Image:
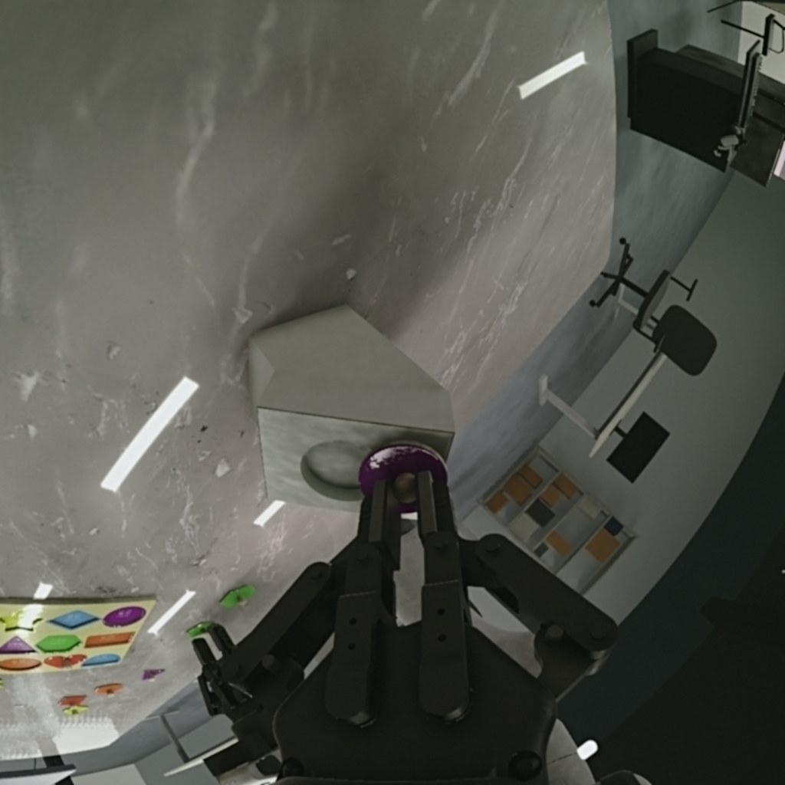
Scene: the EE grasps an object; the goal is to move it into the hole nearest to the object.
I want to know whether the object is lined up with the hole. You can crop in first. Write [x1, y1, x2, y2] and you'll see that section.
[200, 300, 590, 690]
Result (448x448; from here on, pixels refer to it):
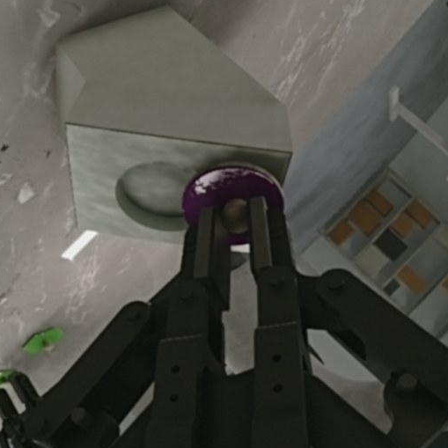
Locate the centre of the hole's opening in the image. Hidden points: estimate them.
[164, 199]
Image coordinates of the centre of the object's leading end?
[233, 203]
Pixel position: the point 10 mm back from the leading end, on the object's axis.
[232, 218]
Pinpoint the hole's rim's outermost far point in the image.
[163, 231]
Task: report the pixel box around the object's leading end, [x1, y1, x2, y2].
[182, 161, 283, 240]
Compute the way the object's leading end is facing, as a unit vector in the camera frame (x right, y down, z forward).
[0.05, -0.42, 0.91]
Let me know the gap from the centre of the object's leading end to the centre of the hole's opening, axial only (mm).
3.7
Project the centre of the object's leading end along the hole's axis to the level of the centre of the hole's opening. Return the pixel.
[233, 197]
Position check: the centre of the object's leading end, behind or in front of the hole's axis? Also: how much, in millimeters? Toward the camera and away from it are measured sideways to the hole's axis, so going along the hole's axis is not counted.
5.4 mm in front
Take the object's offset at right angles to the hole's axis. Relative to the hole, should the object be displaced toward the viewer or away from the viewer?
Away from the viewer
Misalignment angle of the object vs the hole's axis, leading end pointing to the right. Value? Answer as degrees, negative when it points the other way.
2
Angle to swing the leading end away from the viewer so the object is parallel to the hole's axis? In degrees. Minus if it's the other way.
-9
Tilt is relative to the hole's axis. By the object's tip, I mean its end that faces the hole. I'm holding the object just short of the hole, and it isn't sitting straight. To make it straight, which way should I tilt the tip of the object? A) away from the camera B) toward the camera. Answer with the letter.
B
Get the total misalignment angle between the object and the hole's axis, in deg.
9
